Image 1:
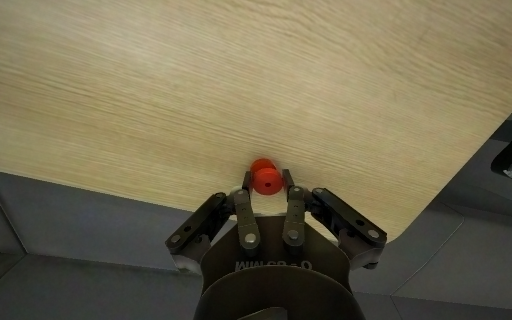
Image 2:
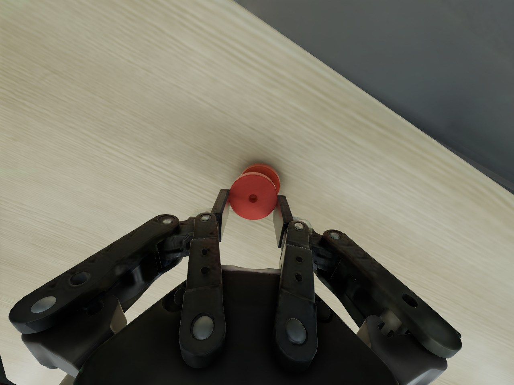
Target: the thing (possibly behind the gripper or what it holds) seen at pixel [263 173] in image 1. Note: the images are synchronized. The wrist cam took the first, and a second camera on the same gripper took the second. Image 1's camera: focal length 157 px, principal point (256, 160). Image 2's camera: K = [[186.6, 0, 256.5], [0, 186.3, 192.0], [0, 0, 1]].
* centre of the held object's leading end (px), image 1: (267, 179)
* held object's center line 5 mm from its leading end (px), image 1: (267, 182)
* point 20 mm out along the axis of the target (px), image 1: (264, 181)
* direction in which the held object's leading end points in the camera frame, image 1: [0.00, -0.54, 0.84]
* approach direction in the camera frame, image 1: [-0.04, -0.40, 0.92]
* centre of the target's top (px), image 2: (259, 186)
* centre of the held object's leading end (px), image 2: (253, 194)
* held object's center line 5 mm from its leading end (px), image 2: (253, 196)
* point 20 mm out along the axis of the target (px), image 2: (257, 197)
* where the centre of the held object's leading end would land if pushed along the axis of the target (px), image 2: (254, 185)
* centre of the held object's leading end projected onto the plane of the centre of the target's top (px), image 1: (266, 173)
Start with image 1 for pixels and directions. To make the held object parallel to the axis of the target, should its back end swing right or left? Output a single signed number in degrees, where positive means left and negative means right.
-4
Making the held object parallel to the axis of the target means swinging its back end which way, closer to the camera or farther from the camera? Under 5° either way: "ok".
closer
